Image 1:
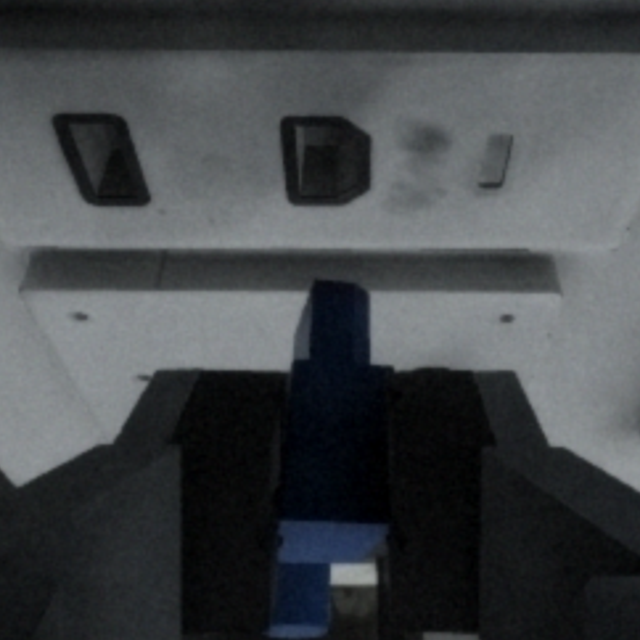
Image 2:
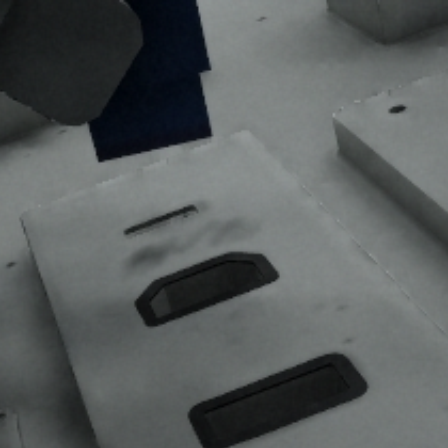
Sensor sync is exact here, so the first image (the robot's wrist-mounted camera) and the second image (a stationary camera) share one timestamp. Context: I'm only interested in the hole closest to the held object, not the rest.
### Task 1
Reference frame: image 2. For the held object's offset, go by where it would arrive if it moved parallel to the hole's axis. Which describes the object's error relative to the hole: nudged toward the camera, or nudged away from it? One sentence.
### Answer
It's nudged away from the camera.

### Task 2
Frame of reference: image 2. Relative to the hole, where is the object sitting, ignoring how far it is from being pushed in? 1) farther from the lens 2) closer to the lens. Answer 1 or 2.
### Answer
1

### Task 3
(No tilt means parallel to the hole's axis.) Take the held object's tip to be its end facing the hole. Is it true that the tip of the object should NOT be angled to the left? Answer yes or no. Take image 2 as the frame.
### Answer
yes
